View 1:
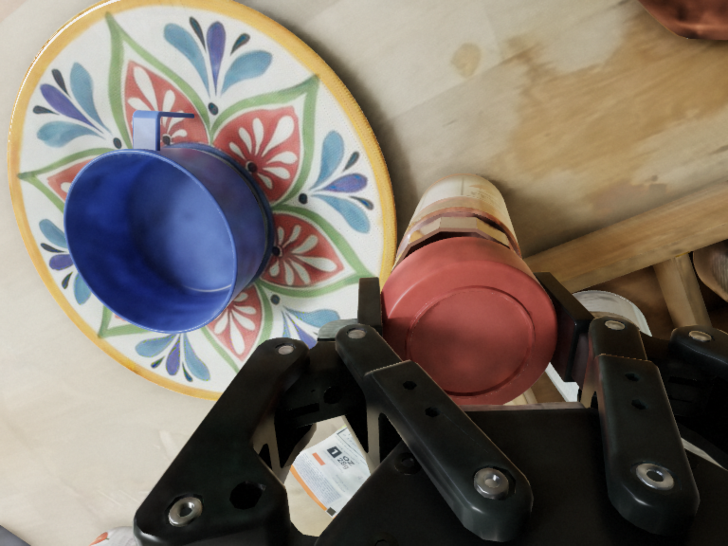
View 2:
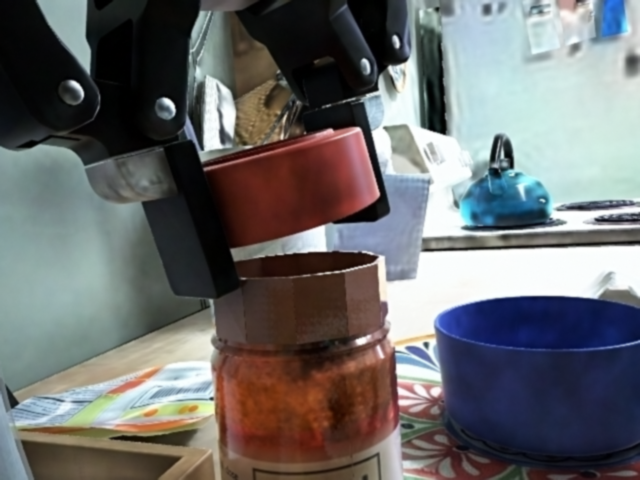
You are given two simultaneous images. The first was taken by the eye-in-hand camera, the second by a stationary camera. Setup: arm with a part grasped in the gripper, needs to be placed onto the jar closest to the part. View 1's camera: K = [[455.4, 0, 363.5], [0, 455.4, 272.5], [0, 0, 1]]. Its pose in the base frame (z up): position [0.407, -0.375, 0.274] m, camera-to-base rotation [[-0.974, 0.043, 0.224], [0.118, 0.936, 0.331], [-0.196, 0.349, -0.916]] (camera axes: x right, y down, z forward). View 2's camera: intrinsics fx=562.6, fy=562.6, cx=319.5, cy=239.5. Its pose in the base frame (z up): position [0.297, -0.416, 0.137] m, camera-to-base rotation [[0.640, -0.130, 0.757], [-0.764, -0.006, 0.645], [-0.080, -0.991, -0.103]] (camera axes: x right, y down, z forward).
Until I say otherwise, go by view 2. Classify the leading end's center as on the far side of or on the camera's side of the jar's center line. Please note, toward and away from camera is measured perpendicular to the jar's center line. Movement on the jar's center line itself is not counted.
Far side
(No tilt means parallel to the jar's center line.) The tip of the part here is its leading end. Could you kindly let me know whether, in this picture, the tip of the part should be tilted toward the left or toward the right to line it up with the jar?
The tip should be tilted toward the left.
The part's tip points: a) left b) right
b
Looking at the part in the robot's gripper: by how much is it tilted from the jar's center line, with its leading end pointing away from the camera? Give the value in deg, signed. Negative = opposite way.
6
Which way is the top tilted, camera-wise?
Toward the camera.
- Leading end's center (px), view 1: (457, 313)
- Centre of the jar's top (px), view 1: (455, 291)
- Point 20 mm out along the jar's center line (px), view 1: (455, 314)
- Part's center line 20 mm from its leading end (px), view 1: (470, 344)
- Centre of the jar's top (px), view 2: (296, 262)
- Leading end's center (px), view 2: (282, 218)
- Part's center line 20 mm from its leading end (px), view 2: (263, 149)
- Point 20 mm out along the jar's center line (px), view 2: (290, 191)
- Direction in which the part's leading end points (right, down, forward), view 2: [0.25, 0.95, 0.21]
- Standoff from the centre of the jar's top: 12.5 mm
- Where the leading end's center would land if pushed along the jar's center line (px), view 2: (286, 262)
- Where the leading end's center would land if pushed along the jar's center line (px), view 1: (458, 299)
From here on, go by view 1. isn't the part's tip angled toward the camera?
yes
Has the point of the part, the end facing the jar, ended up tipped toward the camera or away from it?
Toward the camera
